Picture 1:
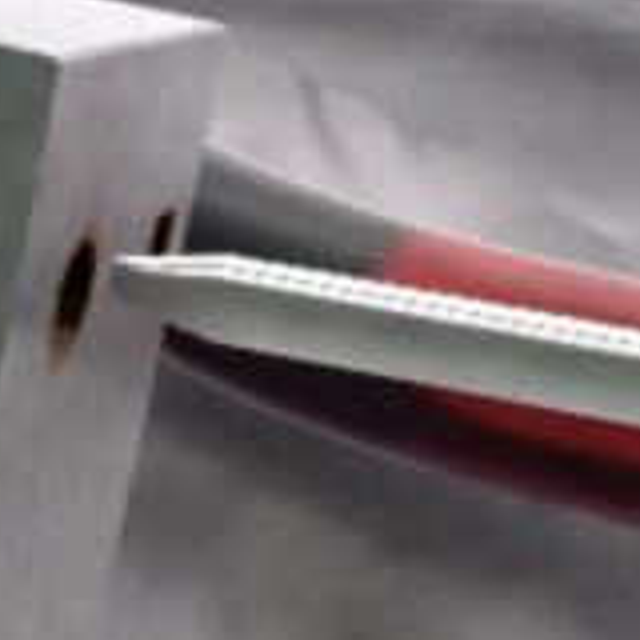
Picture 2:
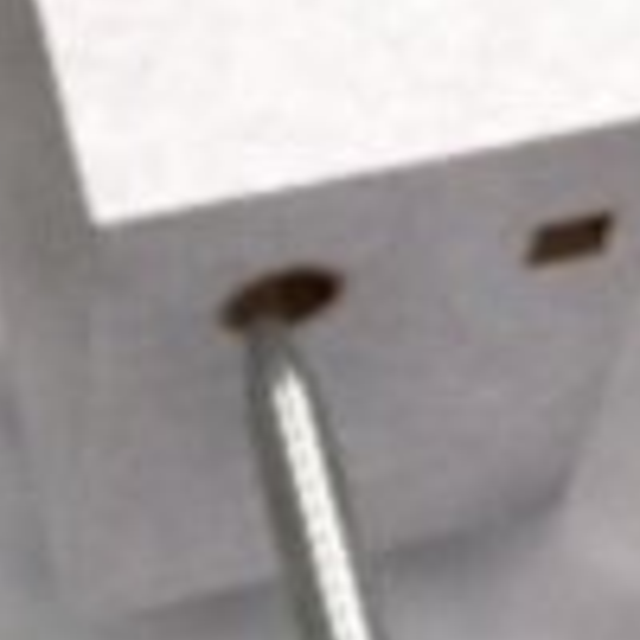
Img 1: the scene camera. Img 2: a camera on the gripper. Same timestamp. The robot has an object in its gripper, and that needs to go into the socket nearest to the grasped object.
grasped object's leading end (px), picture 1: [116, 277]
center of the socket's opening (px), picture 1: [74, 296]
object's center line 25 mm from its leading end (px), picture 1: [568, 363]
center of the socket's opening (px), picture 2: [282, 300]
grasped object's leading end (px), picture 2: [263, 327]
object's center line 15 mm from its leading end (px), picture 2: [318, 541]
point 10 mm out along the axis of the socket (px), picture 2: [323, 440]
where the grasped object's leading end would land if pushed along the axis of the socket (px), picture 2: [253, 290]
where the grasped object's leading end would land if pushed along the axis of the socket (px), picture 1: [71, 265]
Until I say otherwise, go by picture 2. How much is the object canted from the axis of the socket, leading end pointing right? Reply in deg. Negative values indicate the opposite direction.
+1
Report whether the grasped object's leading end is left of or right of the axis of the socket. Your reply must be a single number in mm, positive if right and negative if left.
-1.6
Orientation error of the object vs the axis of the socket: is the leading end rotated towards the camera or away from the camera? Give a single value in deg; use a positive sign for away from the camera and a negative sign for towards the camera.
+5
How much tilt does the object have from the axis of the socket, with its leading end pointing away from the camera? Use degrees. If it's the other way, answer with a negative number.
+5
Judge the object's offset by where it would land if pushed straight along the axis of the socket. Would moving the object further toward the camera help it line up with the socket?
No
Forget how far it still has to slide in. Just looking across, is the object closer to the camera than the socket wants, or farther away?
closer
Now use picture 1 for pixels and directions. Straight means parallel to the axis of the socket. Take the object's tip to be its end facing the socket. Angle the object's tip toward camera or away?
toward
